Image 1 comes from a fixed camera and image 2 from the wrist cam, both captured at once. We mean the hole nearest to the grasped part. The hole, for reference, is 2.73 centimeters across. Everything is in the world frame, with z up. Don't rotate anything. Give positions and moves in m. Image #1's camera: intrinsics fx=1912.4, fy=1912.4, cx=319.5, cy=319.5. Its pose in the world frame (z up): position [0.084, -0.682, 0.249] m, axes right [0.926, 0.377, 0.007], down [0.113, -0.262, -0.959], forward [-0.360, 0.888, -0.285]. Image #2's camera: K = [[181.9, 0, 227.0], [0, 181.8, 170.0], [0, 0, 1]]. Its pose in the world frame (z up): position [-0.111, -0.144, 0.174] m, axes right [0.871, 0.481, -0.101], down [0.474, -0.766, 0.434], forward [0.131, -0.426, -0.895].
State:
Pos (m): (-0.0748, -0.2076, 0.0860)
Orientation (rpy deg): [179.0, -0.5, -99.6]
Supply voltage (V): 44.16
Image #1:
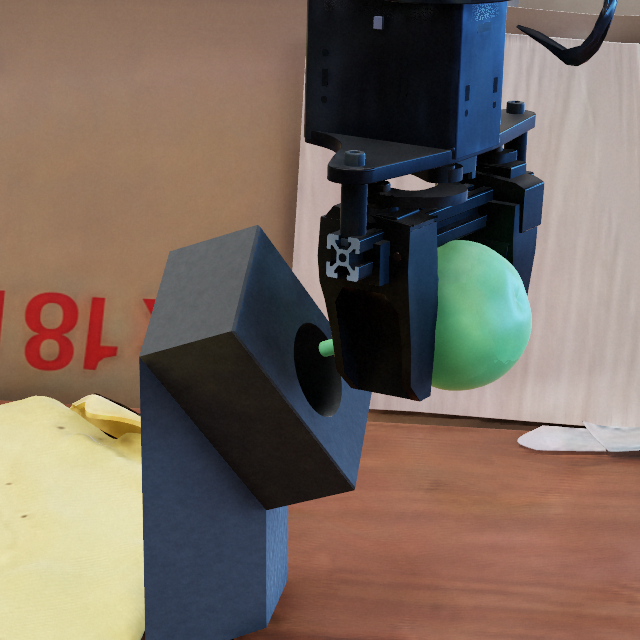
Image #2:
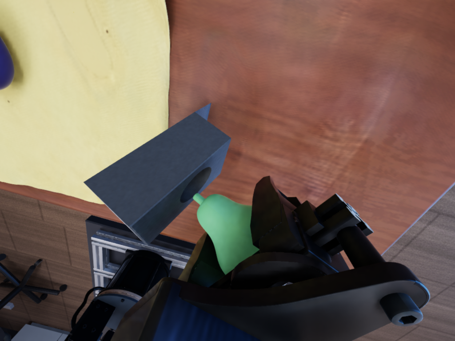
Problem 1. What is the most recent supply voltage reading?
44.16 V
